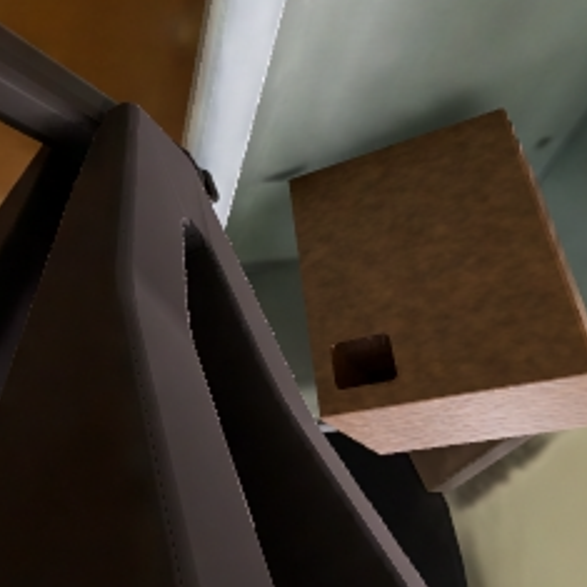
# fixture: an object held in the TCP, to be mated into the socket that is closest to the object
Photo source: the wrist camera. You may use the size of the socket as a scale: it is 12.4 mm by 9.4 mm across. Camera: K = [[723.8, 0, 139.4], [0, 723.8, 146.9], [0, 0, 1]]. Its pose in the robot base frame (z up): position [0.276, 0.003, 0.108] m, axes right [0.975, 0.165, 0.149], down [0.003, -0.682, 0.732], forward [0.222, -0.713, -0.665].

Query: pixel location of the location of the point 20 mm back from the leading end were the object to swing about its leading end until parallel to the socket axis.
(95, 123)

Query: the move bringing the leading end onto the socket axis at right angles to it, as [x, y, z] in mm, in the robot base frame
[-0.2, -0.2, 4.5]

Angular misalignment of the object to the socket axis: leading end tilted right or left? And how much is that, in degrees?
3° left

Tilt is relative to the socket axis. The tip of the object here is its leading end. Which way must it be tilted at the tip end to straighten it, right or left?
right

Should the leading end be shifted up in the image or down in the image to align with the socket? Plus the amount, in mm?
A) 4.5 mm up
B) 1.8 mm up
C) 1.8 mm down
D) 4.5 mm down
D

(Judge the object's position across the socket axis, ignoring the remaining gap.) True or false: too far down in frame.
False

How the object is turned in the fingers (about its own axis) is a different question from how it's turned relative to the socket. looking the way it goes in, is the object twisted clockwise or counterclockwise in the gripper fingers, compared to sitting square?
counterclockwise

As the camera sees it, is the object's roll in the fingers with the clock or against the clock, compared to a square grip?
against the clock

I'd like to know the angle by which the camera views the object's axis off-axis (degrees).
32

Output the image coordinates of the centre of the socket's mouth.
(362, 361)

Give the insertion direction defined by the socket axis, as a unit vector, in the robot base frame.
[0.71, -0.71, 0.00]

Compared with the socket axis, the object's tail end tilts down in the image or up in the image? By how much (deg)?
13° down

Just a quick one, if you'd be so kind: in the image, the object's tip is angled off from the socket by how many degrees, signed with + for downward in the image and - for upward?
-13°

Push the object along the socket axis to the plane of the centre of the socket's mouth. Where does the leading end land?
(355, 339)

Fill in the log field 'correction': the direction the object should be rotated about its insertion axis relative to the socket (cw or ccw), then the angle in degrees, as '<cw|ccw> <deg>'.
cw 12

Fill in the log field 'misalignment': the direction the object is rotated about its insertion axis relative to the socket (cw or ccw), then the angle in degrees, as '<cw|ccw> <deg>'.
ccw 12

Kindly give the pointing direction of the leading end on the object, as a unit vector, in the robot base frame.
[0.68, -0.70, -0.22]

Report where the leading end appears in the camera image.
(181, 195)

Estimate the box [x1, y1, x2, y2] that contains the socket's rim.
[329, 331, 398, 390]

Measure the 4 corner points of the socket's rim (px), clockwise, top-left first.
(329, 344), (388, 331), (398, 379), (336, 390)
